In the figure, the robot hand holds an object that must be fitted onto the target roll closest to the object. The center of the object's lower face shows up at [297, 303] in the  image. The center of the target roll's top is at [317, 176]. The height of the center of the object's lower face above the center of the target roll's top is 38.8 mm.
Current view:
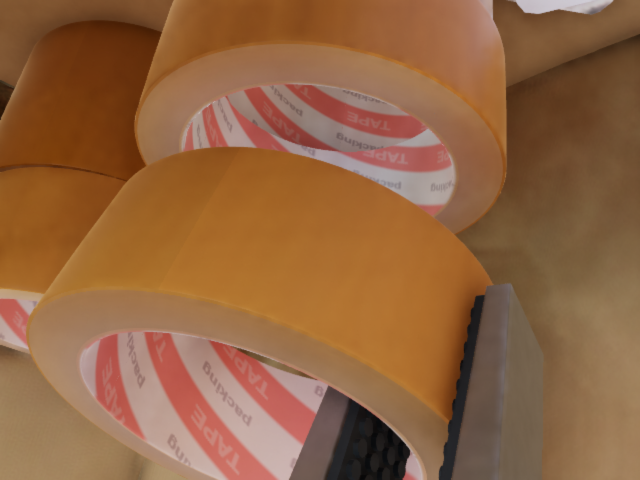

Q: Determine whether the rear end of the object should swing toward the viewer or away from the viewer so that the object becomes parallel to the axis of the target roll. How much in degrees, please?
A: away, 13°
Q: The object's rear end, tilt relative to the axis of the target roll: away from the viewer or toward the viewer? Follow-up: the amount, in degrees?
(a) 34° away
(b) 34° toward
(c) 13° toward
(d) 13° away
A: c
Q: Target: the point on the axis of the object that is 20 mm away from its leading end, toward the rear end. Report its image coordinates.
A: [270, 372]
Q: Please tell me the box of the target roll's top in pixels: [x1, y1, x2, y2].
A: [133, 40, 506, 256]
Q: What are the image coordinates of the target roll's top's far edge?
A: [305, 252]
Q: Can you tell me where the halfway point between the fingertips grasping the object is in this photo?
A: [449, 339]
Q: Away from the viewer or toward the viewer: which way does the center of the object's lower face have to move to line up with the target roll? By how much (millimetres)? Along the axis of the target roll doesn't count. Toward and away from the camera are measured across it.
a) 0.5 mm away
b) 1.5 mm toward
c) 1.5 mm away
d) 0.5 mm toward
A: c
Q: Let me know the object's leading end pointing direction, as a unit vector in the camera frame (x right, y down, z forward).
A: [0.29, -0.73, 0.62]
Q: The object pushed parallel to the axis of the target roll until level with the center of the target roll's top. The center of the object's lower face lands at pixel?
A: [317, 173]
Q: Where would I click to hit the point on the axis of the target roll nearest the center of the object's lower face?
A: [297, 305]
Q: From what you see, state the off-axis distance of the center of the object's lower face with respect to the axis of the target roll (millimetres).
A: 1.5 mm
